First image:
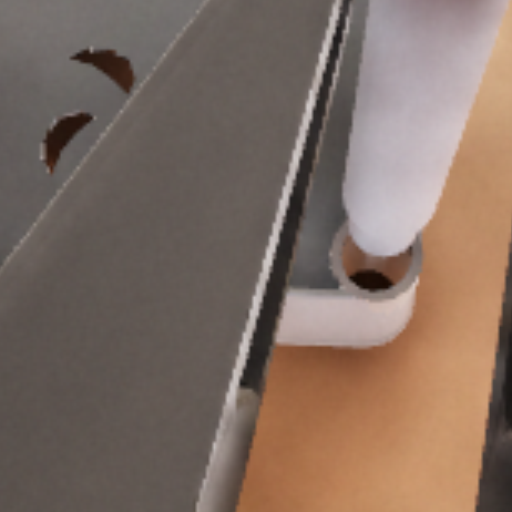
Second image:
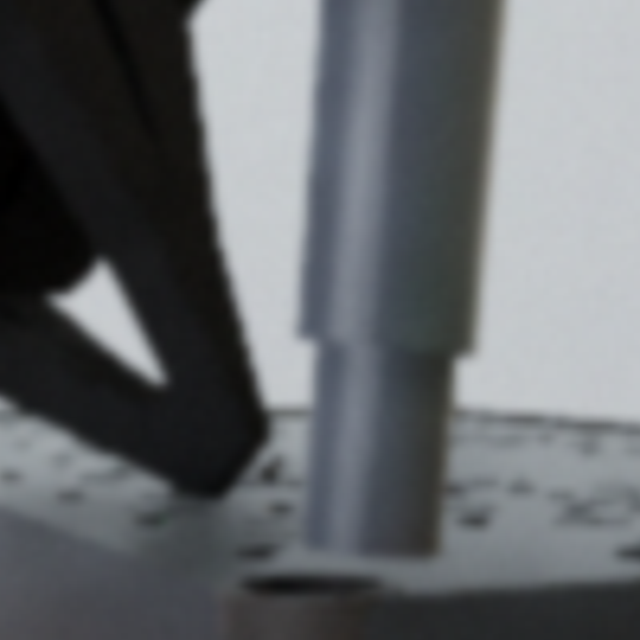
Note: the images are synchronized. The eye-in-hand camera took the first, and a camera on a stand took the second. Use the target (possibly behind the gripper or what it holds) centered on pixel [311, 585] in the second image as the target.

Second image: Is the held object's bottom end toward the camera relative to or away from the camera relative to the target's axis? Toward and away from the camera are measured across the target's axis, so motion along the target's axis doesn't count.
away
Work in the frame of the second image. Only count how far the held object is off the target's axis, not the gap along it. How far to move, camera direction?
2 mm toward the camera.
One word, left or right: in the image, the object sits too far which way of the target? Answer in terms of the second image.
right
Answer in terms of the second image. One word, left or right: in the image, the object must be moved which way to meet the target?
left
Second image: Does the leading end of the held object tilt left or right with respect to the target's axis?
left
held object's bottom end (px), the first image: [383, 222]
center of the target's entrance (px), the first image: [376, 255]
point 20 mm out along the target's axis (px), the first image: [381, 234]
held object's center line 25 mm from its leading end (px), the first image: [393, 180]
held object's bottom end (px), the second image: [370, 549]
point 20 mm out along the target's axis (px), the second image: [308, 357]
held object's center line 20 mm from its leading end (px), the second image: [388, 325]
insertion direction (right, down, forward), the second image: [-0.02, 0.98, 0.18]
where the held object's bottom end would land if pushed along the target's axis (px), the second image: [370, 582]
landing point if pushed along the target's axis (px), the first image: [382, 225]
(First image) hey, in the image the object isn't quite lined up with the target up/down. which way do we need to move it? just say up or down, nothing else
down
